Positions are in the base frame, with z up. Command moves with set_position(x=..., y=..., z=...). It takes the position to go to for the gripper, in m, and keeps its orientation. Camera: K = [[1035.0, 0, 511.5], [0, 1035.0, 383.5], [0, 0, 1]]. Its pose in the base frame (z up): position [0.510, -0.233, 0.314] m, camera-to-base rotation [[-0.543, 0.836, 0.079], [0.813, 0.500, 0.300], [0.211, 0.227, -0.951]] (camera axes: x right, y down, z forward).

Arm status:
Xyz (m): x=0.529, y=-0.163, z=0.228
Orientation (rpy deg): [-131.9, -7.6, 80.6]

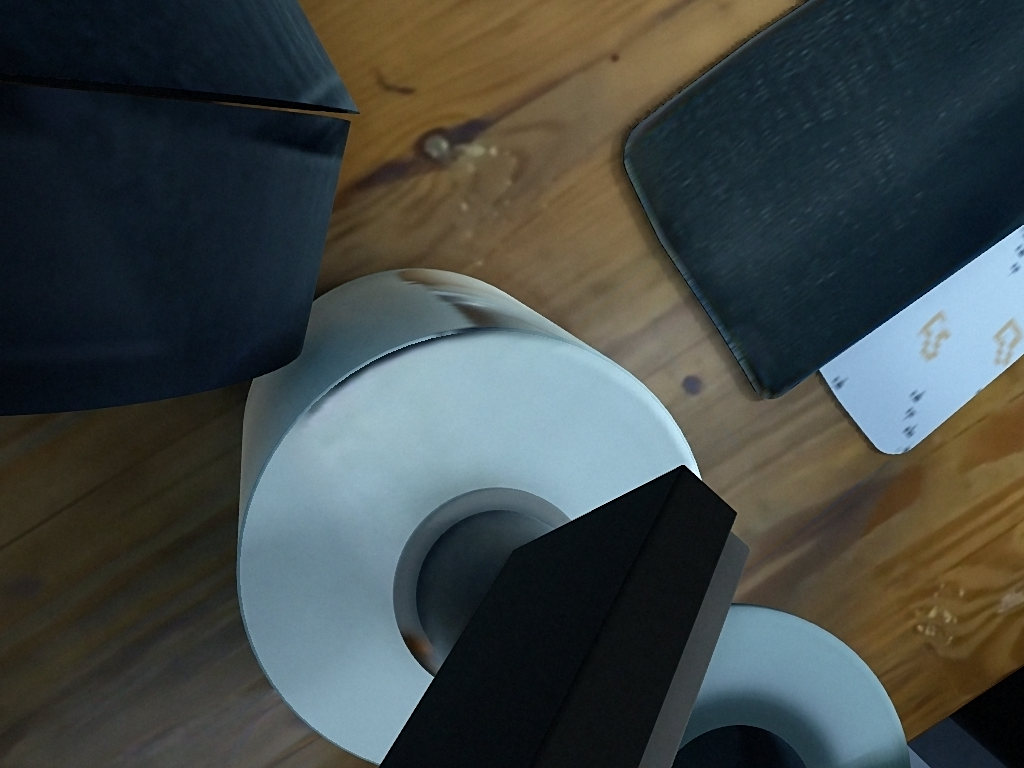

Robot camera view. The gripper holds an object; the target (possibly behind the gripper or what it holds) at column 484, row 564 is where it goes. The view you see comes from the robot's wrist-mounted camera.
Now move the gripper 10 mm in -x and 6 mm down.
set_position(x=0.519, y=-0.163, z=0.222)

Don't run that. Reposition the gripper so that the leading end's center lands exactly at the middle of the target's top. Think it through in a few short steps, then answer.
Now at x=0.529, y=-0.163, z=0.228
Move by x=0.003, y=0.005, z=-0.025
x: 0.529 + 0.003 = 0.532
y: -0.163 + 0.005 = -0.158
z: 0.228 - 0.025 = 0.203
Final answer: set_position(x=0.532, y=-0.158, z=0.203)
